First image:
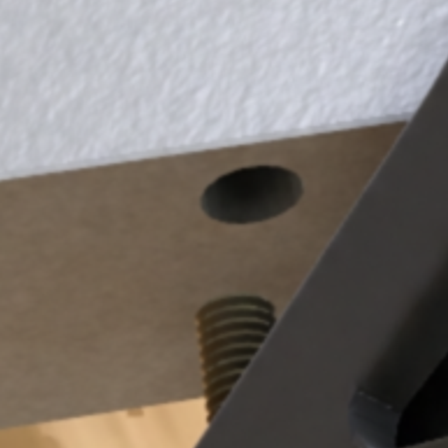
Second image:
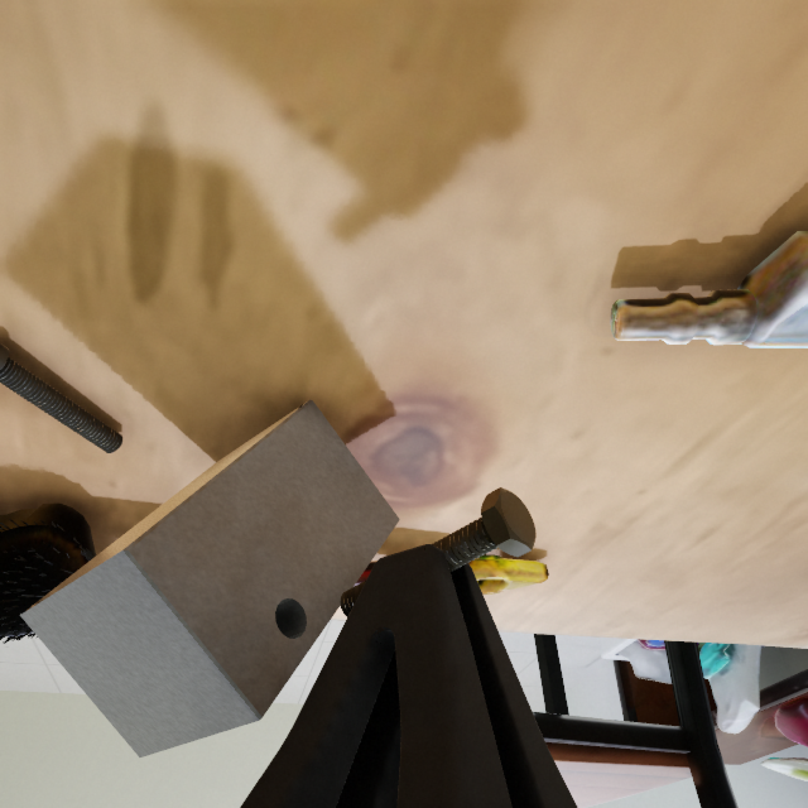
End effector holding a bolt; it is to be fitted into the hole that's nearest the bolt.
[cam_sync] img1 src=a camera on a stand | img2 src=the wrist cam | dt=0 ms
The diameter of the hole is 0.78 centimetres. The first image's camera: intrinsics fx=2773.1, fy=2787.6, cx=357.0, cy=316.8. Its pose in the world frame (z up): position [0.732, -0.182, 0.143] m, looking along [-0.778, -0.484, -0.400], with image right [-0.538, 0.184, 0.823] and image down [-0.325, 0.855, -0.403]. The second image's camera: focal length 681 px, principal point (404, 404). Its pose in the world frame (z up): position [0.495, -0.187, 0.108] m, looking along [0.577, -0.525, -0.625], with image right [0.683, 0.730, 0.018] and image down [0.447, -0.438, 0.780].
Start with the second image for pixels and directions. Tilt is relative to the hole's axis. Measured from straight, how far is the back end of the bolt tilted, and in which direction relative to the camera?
2°, away from the camera
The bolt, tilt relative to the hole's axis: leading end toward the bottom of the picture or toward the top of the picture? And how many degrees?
down, 4 degrees
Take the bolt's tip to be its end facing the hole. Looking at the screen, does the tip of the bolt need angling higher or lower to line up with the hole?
Higher
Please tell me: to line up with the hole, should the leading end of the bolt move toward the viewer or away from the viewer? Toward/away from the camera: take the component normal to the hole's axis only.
toward
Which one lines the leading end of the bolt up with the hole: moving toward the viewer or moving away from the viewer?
toward
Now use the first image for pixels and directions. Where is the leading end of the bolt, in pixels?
(234, 308)
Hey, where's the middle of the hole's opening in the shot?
(252, 195)
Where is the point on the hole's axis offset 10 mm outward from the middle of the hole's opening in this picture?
(274, 309)
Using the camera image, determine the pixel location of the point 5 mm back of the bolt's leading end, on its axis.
(242, 371)
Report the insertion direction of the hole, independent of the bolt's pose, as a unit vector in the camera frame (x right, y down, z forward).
[-0.18, -0.86, 0.48]
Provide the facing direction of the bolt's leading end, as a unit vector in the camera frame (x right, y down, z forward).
[-0.13, -0.89, 0.44]
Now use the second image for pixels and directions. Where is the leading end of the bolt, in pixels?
(350, 606)
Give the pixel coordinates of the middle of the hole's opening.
(291, 618)
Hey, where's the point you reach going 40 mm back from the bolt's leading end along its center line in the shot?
(513, 519)
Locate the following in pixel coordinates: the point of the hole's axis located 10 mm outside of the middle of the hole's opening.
(325, 604)
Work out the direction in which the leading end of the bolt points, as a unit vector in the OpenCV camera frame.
[-0.72, 0.50, 0.48]
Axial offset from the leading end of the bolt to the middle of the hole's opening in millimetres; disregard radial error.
11.6 mm
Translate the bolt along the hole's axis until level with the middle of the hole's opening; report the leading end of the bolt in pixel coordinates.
(310, 622)
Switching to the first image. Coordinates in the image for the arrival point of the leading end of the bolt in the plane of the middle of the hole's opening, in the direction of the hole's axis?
(209, 173)
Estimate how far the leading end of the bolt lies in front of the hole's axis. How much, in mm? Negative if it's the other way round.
4.1
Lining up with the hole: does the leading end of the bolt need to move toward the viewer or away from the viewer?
away
